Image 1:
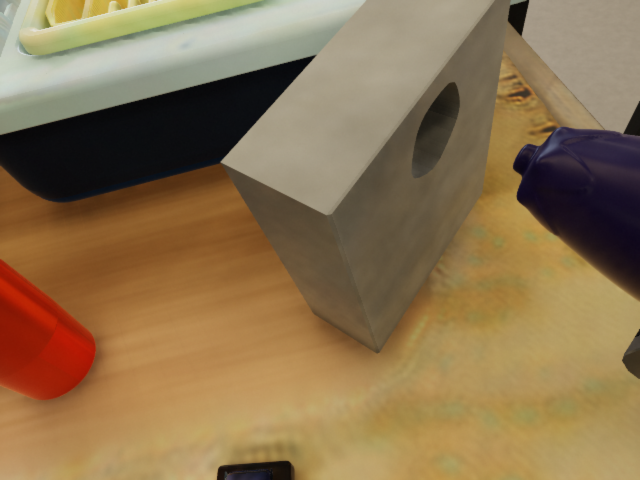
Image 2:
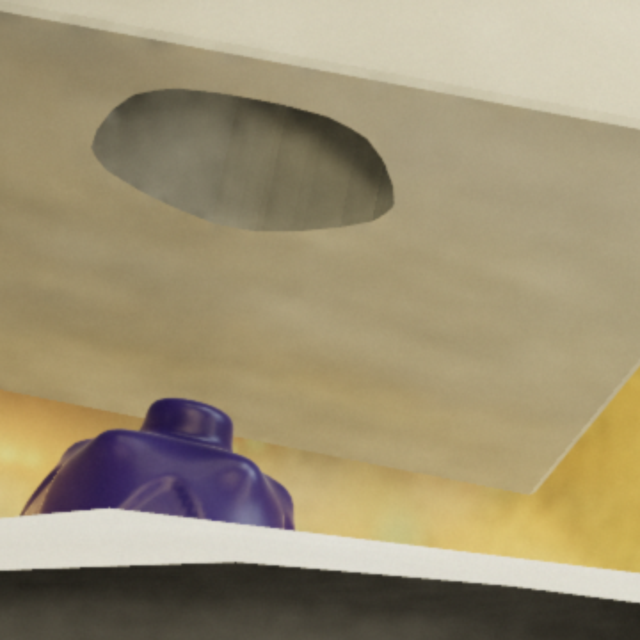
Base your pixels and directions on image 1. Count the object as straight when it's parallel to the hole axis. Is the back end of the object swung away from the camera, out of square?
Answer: Yes
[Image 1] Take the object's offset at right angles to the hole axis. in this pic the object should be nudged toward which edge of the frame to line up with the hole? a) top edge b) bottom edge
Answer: b
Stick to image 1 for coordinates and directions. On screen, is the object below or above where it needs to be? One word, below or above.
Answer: above
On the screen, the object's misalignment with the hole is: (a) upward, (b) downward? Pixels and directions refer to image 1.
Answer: (a) upward
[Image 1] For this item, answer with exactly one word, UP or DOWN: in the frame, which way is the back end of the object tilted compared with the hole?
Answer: DOWN
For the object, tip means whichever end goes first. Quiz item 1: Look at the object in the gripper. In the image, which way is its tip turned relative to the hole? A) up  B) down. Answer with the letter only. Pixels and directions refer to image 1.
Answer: A
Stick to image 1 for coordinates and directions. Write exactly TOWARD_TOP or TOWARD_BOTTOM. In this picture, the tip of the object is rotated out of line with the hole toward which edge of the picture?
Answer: TOWARD_TOP
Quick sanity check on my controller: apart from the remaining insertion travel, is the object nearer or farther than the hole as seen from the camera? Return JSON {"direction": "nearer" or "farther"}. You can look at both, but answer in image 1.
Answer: {"direction": "nearer"}
